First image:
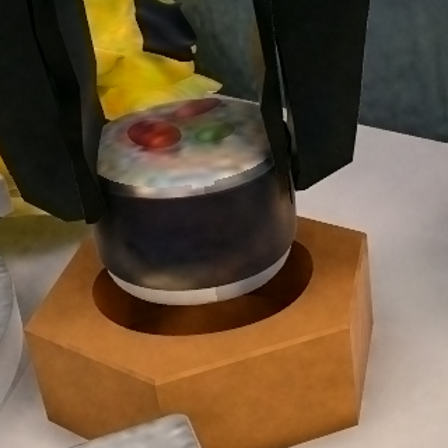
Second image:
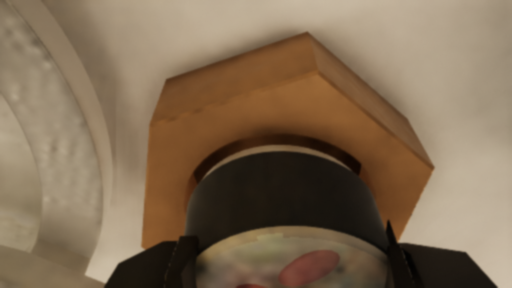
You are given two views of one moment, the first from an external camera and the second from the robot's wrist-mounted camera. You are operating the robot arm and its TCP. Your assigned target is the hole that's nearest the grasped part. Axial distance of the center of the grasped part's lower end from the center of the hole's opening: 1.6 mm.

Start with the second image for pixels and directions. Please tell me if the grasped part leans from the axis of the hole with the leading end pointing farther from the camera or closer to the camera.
Closer

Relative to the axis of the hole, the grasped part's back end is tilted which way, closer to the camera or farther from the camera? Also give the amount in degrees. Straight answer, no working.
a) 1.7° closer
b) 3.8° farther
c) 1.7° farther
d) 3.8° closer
b

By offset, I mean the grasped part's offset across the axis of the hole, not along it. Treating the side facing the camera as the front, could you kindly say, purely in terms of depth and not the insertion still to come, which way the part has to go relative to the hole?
Toward the back

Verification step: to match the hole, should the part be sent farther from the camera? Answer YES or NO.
YES
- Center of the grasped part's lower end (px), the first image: (199, 259)
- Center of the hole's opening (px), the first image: (201, 277)
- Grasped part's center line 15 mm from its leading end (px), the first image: (186, 182)
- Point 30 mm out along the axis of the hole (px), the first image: (173, 108)
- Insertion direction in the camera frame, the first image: [0.13, 0.86, 0.49]
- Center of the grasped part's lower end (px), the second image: (278, 204)
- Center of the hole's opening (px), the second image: (279, 211)
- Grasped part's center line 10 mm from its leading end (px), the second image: (281, 244)
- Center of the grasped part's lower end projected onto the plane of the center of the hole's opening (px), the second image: (278, 198)
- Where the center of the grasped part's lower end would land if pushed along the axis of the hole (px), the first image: (200, 267)

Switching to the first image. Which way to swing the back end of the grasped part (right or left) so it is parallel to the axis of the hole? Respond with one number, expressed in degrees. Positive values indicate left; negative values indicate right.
+0.1
